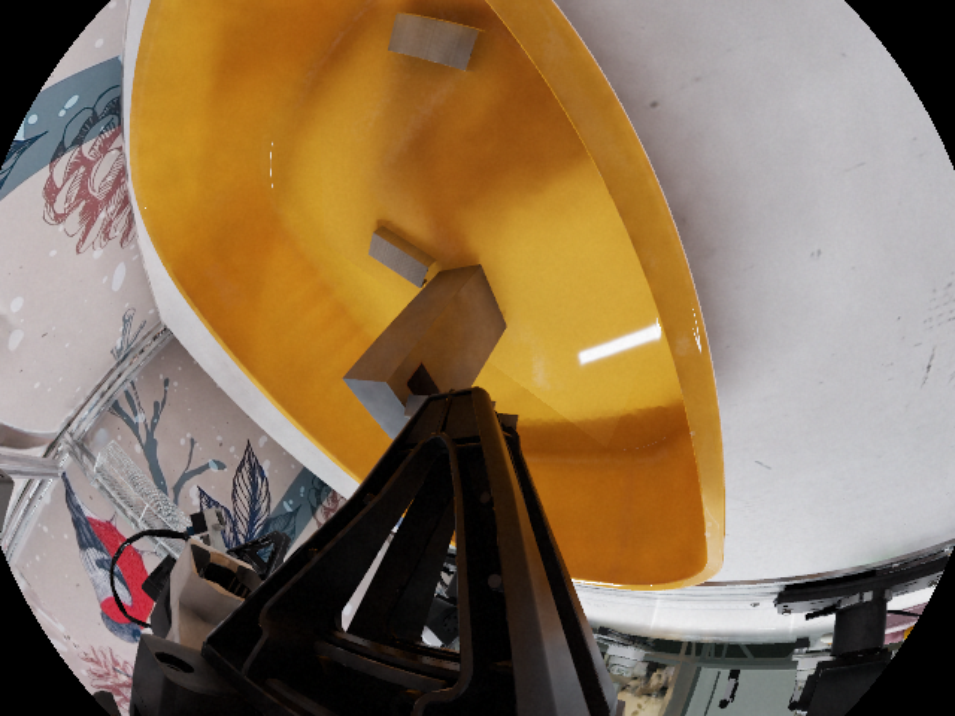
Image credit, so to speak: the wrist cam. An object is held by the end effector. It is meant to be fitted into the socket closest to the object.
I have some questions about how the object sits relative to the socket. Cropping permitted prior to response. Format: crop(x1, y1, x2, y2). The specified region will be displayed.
crop(340, 330, 530, 520)
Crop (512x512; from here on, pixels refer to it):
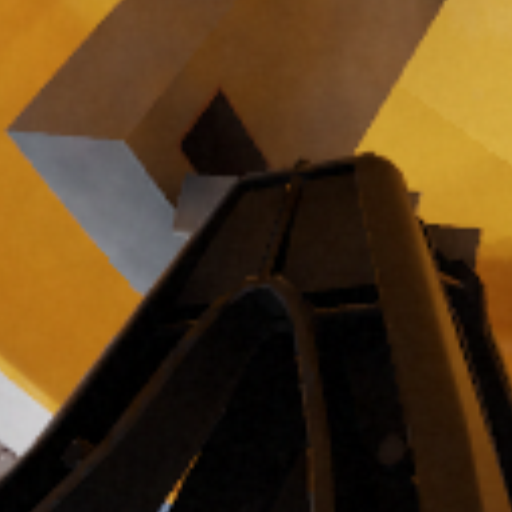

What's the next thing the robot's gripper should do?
Turn the object 25° clockwise, as seen from its tail end. Move the object 5.7 mm up in the image and 2.7 mm away from the camera. Then guide it straight in.

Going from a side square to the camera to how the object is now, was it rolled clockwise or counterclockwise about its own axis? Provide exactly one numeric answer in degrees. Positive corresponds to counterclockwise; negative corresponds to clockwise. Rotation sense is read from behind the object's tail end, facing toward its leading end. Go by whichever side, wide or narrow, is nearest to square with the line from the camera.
-11
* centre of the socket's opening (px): [233, 167]
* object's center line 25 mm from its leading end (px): [433, 242]
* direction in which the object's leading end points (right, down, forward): [-0.84, 0.01, 0.54]
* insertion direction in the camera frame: [-0.83, -0.01, 0.56]
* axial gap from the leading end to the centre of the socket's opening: 1.2 mm
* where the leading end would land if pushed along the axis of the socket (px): [209, 218]
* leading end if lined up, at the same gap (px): [242, 168]
